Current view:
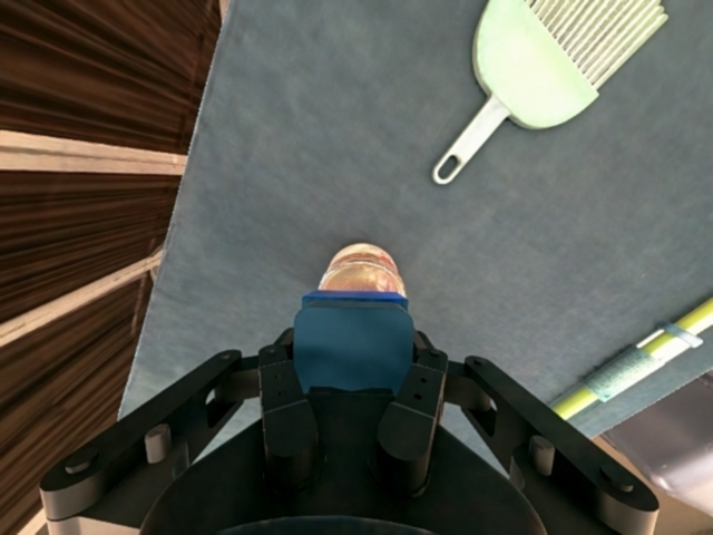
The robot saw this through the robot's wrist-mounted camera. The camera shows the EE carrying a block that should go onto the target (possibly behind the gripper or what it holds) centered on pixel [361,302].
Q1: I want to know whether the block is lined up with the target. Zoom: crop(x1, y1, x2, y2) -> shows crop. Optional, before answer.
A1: crop(270, 235, 570, 535)
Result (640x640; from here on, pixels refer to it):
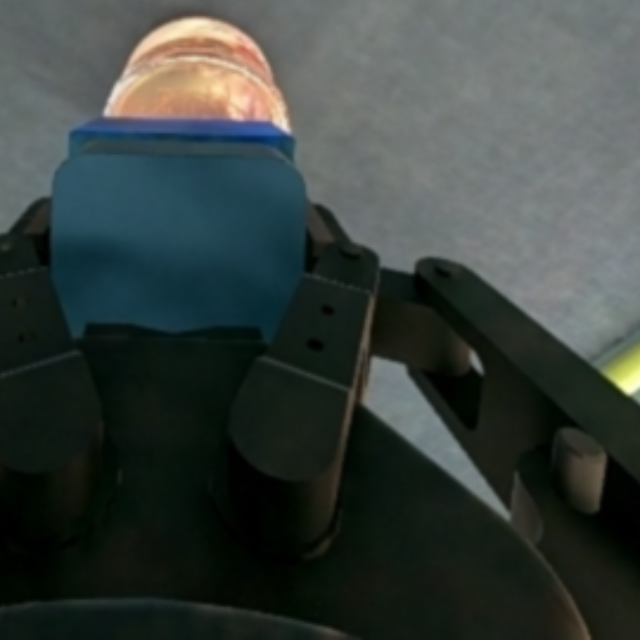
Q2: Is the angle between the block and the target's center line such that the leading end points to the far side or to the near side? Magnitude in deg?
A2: far side, 22°
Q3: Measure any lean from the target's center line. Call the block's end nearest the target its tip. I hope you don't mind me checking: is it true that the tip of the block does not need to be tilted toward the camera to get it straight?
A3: No
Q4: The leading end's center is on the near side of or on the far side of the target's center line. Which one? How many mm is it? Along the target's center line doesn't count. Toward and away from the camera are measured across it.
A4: far side, 1 mm
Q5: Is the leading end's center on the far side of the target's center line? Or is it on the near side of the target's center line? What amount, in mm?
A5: far side, 1 mm
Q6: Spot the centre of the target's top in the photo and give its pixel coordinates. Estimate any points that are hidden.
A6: (195, 142)
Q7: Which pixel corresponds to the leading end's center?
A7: (182, 207)
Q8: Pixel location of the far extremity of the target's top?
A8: (191, 219)
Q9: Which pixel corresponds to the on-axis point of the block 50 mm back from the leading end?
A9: (177, 268)
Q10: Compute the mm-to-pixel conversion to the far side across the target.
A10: 2.0
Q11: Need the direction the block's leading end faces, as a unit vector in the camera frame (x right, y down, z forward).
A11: [0.02, 0.00, 1.00]
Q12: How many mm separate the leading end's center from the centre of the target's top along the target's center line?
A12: 42 mm
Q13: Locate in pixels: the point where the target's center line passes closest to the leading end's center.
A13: (193, 204)
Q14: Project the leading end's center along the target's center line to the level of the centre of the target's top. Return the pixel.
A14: (186, 144)
